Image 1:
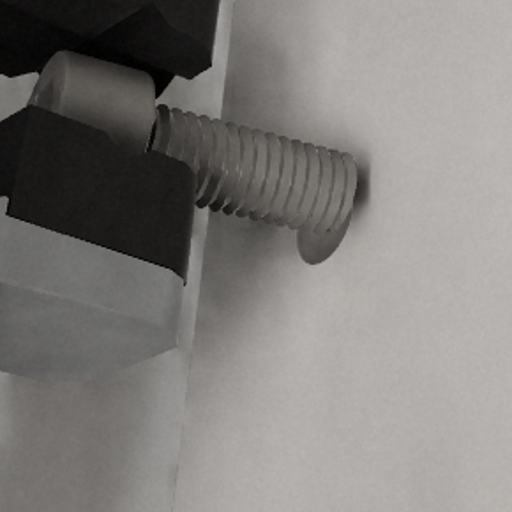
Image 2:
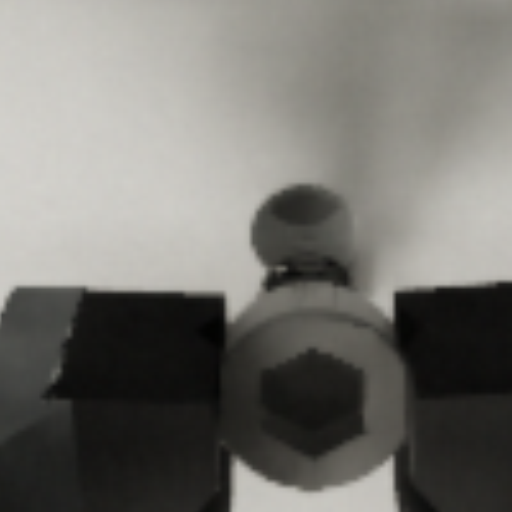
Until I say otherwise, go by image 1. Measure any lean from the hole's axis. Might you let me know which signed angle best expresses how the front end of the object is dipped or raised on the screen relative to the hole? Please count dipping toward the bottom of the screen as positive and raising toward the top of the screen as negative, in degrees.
-5°
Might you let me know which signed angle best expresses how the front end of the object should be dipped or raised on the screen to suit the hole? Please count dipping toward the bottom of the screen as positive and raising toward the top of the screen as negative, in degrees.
+5°
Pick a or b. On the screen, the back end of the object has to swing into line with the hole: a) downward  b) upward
b
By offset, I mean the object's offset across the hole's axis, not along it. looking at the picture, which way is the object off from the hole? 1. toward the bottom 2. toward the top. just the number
2
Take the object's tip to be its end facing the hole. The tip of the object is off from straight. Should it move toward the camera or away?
away
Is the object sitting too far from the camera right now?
No
